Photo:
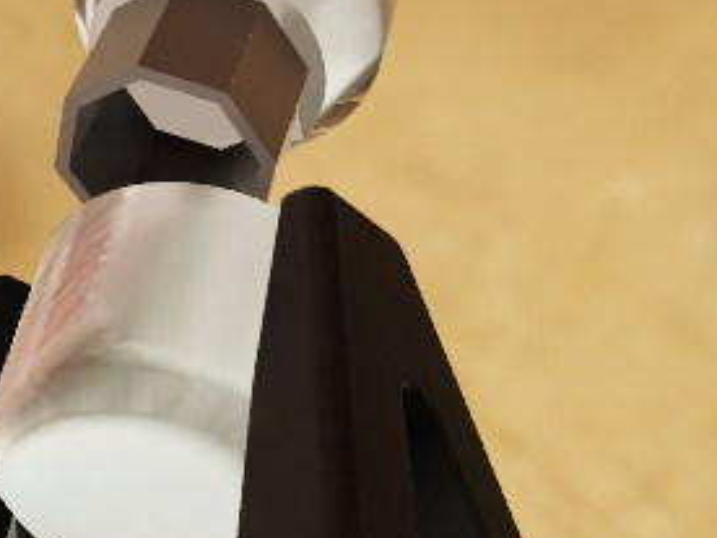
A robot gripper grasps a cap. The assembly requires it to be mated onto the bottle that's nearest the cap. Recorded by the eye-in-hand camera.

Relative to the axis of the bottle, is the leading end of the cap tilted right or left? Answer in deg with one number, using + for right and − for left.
-3
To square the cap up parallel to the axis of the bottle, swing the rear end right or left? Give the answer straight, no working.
left
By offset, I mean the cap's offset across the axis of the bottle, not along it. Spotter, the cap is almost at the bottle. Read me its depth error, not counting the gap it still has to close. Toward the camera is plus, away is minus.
+4.5 mm
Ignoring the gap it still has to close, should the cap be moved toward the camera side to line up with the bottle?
No
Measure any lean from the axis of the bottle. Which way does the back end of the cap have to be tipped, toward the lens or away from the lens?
Toward the lens
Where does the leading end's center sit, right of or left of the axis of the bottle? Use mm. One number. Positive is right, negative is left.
7.8
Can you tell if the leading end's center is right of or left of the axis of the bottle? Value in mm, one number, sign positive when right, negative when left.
7.8
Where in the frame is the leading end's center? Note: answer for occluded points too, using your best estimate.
(204, 302)
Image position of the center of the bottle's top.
(162, 166)
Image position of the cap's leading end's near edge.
(253, 193)
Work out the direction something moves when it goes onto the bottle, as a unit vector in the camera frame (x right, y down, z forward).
[0.19, -0.64, 0.74]
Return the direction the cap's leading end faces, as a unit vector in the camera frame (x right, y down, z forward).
[0.16, -0.72, 0.68]
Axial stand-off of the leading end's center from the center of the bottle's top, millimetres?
19.6 mm
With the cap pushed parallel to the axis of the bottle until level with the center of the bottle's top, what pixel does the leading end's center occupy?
(255, 162)
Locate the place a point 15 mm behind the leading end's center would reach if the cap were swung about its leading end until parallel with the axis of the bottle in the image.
(156, 434)
